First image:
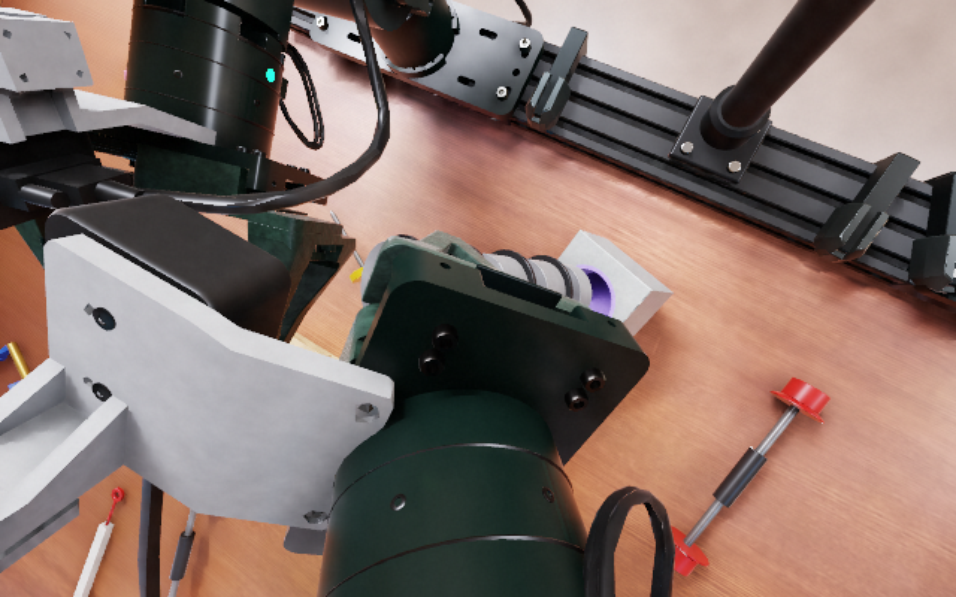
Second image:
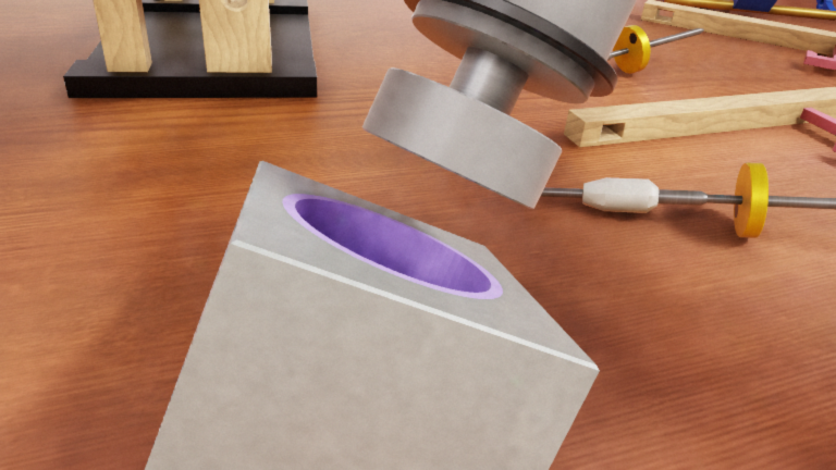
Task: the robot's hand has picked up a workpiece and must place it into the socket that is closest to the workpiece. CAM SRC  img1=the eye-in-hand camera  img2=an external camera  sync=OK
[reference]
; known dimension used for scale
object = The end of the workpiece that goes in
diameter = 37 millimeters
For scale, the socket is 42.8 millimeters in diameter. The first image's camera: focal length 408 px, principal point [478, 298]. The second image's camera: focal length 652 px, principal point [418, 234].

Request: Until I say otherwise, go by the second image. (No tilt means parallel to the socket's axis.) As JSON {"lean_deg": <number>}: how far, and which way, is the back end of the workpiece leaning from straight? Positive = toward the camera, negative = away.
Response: {"lean_deg": -4}
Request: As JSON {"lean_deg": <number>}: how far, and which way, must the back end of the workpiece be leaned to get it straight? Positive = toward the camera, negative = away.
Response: {"lean_deg": 4}
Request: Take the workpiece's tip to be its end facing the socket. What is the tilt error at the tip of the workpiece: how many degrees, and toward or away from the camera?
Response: 4° toward the camera
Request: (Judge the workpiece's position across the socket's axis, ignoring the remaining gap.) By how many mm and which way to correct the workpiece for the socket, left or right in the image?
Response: 3.8 mm left
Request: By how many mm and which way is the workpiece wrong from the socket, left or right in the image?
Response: 3.8 mm right
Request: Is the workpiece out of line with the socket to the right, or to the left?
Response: right
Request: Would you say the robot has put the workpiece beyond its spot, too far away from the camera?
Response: No
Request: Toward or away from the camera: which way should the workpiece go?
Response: Away from the camera
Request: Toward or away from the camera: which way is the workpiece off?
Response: Toward the camera
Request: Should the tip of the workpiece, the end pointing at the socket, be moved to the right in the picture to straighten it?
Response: Yes
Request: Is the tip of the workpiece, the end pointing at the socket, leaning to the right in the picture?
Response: No
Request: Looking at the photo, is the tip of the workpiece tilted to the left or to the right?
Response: To the left.
